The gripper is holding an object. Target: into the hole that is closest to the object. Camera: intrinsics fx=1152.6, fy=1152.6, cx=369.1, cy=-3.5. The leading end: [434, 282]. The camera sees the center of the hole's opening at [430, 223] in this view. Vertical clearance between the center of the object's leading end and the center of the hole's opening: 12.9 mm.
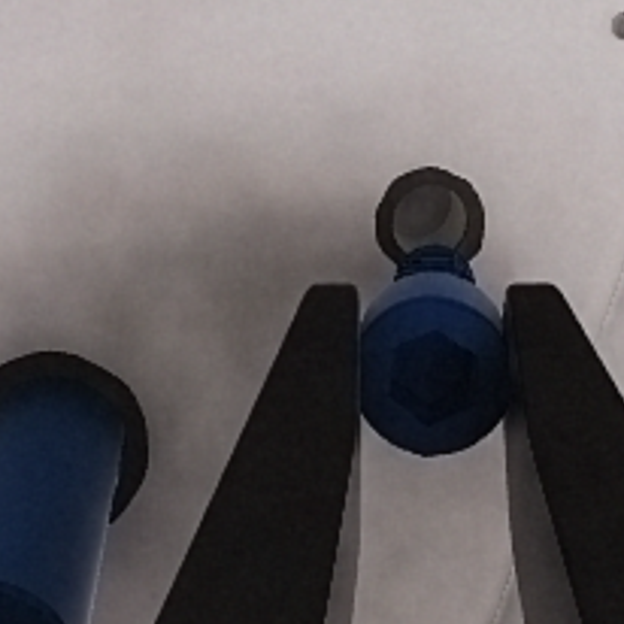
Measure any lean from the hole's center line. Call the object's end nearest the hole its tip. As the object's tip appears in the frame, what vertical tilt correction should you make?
Tip tilted up
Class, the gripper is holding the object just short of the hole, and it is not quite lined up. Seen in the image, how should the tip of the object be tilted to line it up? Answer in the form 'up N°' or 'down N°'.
up 2°
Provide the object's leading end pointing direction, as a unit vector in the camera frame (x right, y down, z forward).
[0.06, -0.02, 1.00]
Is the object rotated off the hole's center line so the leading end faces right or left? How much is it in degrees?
Right, 11 degrees
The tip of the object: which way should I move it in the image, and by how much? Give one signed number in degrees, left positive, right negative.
11°
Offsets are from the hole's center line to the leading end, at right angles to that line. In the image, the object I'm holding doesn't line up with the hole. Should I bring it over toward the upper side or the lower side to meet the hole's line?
upper
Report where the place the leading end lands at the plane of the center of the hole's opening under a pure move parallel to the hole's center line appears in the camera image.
[413, 248]
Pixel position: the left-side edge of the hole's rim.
[392, 224]
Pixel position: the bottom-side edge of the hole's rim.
[430, 261]
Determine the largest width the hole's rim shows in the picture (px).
77 px
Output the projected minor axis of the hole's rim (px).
74 px
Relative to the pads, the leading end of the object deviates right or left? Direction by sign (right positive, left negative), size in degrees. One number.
3
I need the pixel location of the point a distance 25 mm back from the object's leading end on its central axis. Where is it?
[432, 364]
